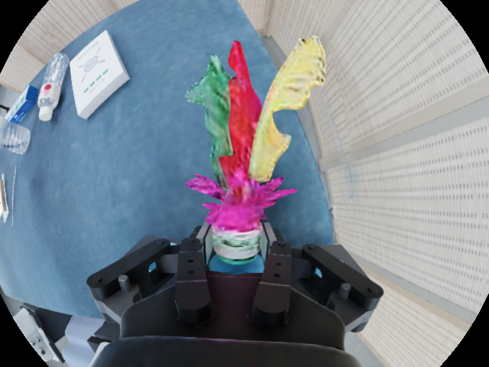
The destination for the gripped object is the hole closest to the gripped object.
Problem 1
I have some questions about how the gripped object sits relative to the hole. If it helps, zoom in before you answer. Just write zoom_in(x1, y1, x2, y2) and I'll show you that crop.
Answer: zoom_in(90, 50, 350, 310)
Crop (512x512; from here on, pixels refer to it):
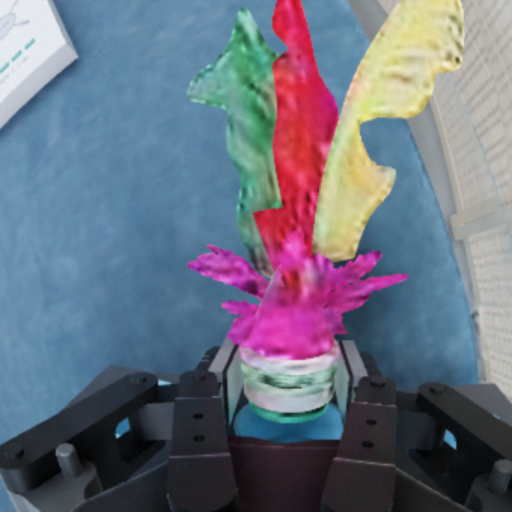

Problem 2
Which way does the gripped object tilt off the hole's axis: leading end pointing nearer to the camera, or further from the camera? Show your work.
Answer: If it were straight, the gripped object would be seen about 56° from end-on
It's seen about 60° from end-on
Its rear end leans 60 - 56 = 4° further from the camera, so its leading end points nearer to the camera
Answer: nearer

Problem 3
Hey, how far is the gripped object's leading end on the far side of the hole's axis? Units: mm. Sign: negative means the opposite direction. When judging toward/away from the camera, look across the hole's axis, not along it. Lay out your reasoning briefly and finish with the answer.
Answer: Leading end at (288, 402), hole at (292, 423)
Gap along the axis ≈ 9.0 mm
Pushed straight in, it lands at (288, 418)
Its miss has a component of 4.6 px further from the camera
Scale that way ≈ 1.31 px/mm
Offset = 4.6 / 1.31 = 3.5 mm
Answer: +3.5

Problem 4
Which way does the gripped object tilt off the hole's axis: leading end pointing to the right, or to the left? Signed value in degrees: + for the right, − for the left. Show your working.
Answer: Leading end at (288, 402)
50 mm back along its center line: (291, 291)
If it were straight, that would be at (291, 293)
The difference has a component of 0.3 px to the left
At about 2.56 px/mm, that's 0.3 / 2.56 = 0.1 mm
Its rear end leans asin(0.1 / 50) = 0° that way
Answer: 0
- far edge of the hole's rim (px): (293, 395)
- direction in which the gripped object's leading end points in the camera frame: [-0.04, 0.99, 0.14]
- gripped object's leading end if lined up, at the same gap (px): (293, 407)
